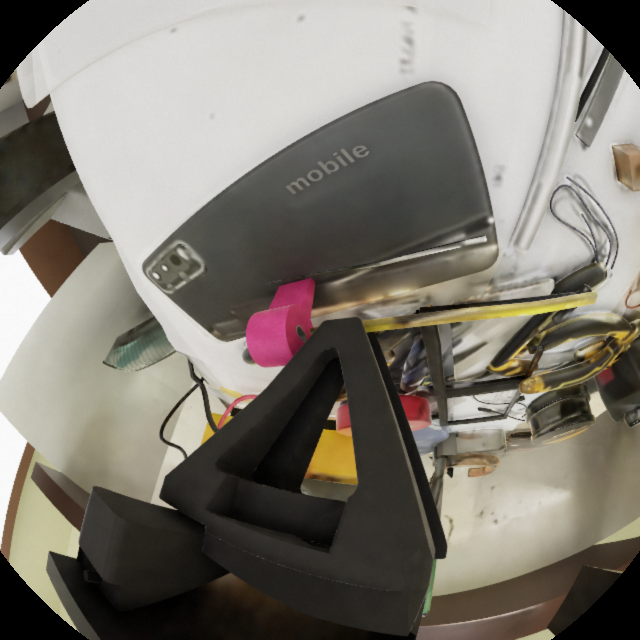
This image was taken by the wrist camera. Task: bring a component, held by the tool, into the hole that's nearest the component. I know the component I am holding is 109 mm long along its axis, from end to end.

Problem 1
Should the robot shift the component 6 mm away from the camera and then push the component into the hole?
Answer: Not yet. That move goes the wrong way. Swing the component's back end 2° up in the image, pivoting on its leading end. Shift the component 6 mm toward the camera. Then slide it straight in.

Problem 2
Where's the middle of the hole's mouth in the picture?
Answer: (301, 333)

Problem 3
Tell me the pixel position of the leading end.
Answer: (312, 333)

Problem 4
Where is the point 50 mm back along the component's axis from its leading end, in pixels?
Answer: (446, 317)

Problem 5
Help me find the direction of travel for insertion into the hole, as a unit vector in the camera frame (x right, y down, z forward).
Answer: [-0.90, 0.16, 0.40]

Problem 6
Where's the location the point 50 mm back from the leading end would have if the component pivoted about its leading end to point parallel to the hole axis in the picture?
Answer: (445, 311)

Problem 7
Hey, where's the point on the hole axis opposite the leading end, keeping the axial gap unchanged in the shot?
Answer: (304, 333)
